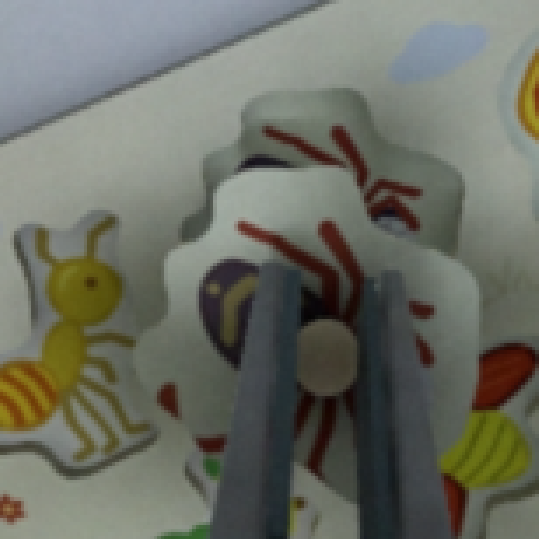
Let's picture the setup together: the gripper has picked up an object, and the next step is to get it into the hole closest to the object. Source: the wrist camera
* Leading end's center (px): [310, 331]
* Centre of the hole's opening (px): [325, 217]
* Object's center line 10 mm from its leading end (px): [311, 349]
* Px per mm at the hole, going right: 4.3
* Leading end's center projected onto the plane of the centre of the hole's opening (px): [305, 246]
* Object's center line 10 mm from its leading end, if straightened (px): [312, 366]
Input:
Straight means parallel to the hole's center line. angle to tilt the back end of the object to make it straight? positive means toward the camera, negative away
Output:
-19°
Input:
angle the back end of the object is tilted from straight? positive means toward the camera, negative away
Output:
+19°
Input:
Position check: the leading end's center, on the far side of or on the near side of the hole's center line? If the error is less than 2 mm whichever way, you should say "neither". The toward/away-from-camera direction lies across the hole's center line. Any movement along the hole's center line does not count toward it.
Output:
Far side
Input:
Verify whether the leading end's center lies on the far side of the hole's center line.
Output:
Yes
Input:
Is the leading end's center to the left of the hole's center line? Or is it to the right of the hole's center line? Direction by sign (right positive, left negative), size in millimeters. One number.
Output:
-5.2
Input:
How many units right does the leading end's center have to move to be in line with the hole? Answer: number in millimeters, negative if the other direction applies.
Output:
5.2
